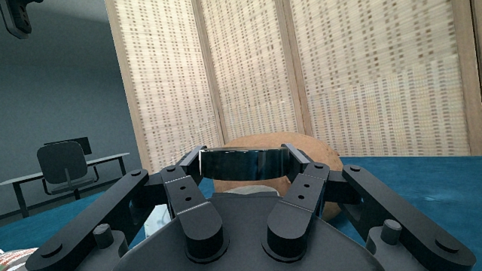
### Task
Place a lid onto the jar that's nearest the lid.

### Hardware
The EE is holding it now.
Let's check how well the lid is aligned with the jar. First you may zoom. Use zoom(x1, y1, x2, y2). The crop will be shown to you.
zoom(170, 101, 340, 271)
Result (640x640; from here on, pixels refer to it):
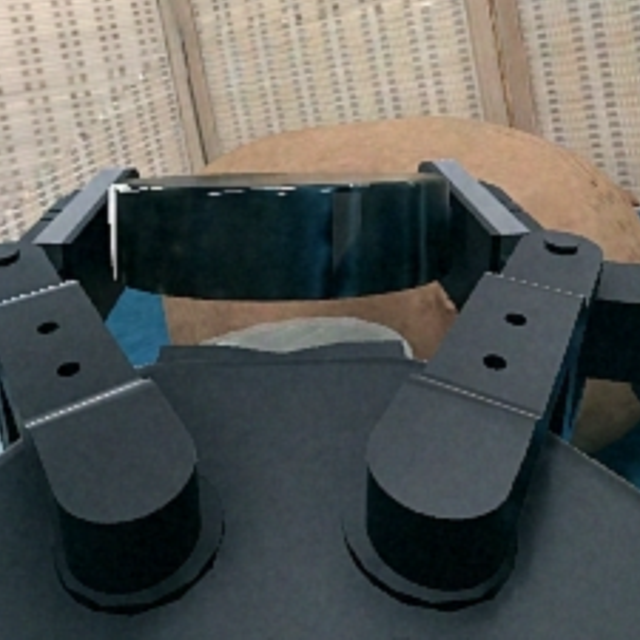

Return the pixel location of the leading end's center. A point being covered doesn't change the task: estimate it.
[280, 265]

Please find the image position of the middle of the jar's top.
[261, 375]

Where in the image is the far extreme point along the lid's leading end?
[269, 243]

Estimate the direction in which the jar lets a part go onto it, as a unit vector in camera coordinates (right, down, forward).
[0.21, 0.98, 0.07]

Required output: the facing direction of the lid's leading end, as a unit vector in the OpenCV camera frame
[0.02, 1.00, -0.03]

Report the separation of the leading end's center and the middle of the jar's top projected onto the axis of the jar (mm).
19 mm

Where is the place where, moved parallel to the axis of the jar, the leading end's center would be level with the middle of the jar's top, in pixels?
[299, 355]

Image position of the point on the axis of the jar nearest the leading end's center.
[240, 282]

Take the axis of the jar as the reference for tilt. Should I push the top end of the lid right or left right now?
Left

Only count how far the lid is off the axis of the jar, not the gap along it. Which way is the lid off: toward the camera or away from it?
Away from the camera, 5 mm.

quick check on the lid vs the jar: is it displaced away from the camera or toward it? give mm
away from the camera, 5 mm

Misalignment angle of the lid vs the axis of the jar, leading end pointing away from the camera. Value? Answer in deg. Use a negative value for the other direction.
-5

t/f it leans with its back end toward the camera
false
